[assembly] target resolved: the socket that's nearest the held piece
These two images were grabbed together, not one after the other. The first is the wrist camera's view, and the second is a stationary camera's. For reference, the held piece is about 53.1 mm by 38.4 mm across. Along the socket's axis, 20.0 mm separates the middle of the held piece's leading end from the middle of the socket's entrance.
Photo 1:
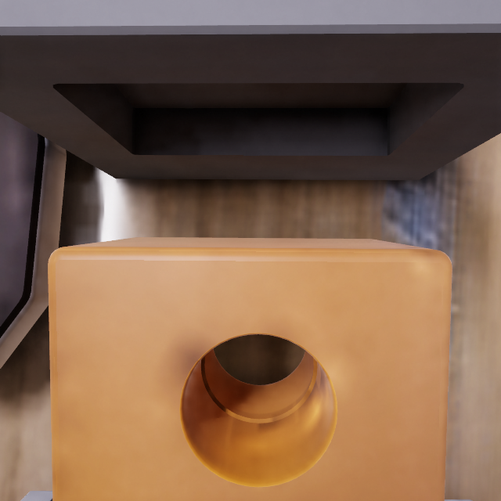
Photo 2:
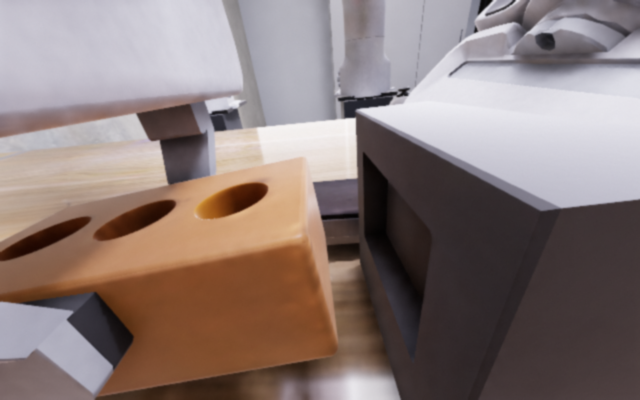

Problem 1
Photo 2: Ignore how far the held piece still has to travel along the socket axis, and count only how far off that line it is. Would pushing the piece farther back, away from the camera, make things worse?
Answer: No

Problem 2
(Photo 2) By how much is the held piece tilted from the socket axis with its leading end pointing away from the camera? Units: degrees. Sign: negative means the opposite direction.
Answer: -3.3

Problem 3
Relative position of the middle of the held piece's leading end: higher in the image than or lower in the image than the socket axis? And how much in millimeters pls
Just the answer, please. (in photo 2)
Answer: Higher, 2.3 mm

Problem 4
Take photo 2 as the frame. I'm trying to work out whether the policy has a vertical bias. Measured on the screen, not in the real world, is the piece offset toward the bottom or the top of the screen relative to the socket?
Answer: Top

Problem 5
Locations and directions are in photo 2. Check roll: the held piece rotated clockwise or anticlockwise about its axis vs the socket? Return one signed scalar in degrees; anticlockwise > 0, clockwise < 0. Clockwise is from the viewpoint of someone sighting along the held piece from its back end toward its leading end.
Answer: -0.7

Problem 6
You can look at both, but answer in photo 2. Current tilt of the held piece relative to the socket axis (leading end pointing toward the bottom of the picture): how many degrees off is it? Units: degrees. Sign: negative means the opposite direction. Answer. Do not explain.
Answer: -4.5
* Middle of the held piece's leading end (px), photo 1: x=251, y=241
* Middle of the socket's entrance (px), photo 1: x=258, y=128
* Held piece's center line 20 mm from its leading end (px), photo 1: x=250, y=358
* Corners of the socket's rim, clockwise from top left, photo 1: x=48, y=83, x=468, y=82, x=388, y=155, x=133, y=155
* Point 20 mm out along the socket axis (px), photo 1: x=256, y=242
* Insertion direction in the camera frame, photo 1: [0.01, -1.00, 0.03]
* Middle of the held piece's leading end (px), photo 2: x=319, y=235
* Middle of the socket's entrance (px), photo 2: x=382, y=235
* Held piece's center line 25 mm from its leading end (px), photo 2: x=244, y=249
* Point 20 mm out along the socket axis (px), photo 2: x=320, y=242
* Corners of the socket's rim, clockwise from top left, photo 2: x=362, y=150, x=433, y=233, x=413, y=365, x=364, y=235
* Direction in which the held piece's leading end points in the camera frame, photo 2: [0.98, -0.20, -0.05]
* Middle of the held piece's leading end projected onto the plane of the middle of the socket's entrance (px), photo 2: x=382, y=227
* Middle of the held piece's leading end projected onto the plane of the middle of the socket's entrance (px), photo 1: x=252, y=124
